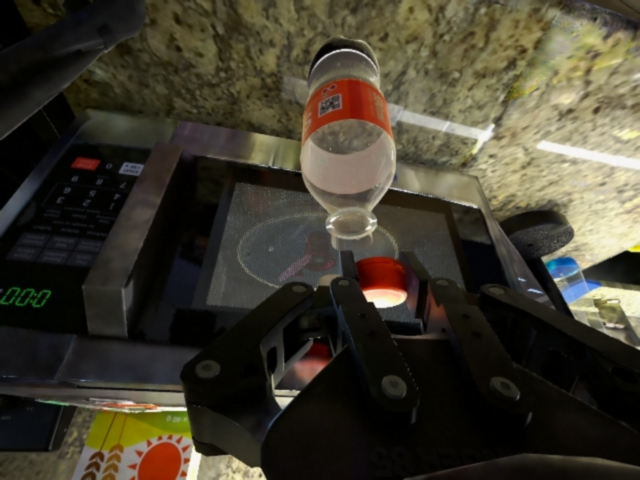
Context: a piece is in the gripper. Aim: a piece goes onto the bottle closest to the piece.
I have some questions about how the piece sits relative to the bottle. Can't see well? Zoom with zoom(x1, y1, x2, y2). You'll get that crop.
zoom(310, 150, 470, 310)
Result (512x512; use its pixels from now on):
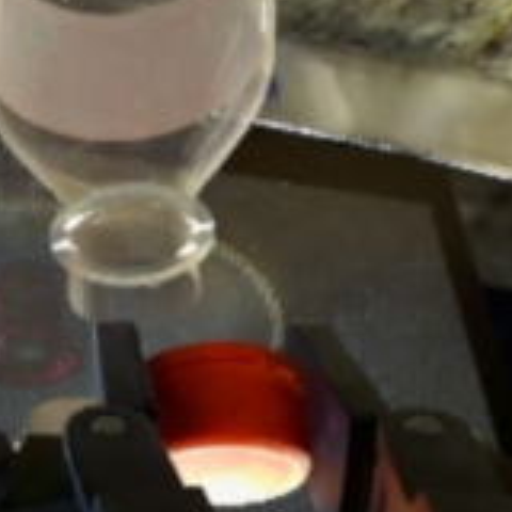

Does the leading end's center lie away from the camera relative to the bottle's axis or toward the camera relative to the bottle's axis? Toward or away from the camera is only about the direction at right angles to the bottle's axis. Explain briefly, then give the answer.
Leading end at (213, 384), bottle at (131, 241)
Gap along the axis ≈ 35.9 mm
Pushed straight on, it lands at (196, 218)
Its miss has a component of 17.7 px toward the camera
Scale that way ≈ 3.04 px/mm
Offset = 17.7 / 3.04 = 5.8 mm
Answer: toward

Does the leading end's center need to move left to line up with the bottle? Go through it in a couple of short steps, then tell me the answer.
Leading end at (213, 384), bottle at (131, 241)
Gap along the axis ≈ 35.9 mm
Pushed straight on, it lands at (196, 218)
Its miss has a component of 66.4 px right
Scale that way ≈ 5.12 px/mm
Offset = 66.4 / 5.12 = 13.0 mm
Answer: yes

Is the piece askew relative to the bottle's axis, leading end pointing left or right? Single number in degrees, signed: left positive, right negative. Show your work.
Leading end at (213, 384)
10 mm back along its center line: (218, 438)
If it were straight, that would be at (219, 437)
The difference has a component of 1.2 px left
At about 6.12 px/mm, that's 1.2 / 6.12 = 0.2 mm
Its back end leans asin(0.2 / 10) = 1° that way, so its leading end points right
Answer: -1

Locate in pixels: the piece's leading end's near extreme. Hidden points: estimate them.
(213, 341)
